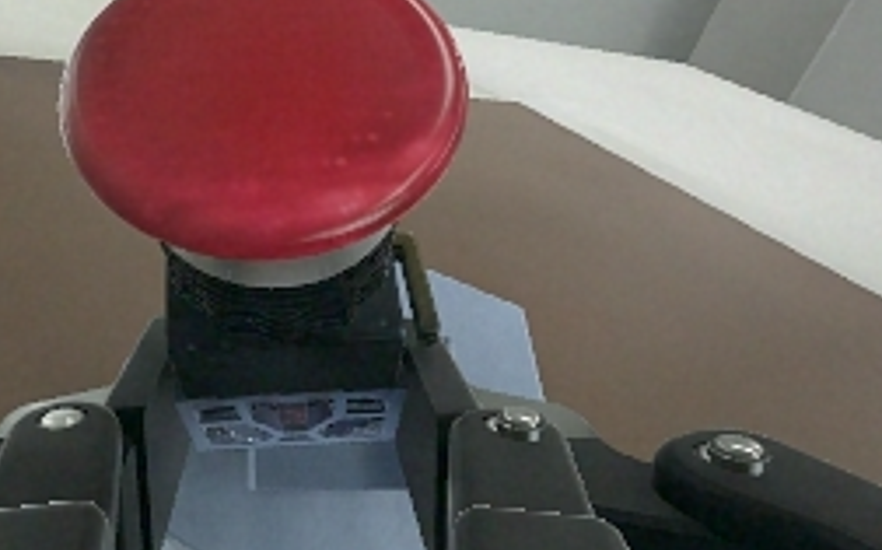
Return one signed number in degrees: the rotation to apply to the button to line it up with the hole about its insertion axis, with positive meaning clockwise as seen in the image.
2
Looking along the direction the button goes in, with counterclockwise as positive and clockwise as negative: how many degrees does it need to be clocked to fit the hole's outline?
-2°
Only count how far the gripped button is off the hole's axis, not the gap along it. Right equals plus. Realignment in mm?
11.1 mm
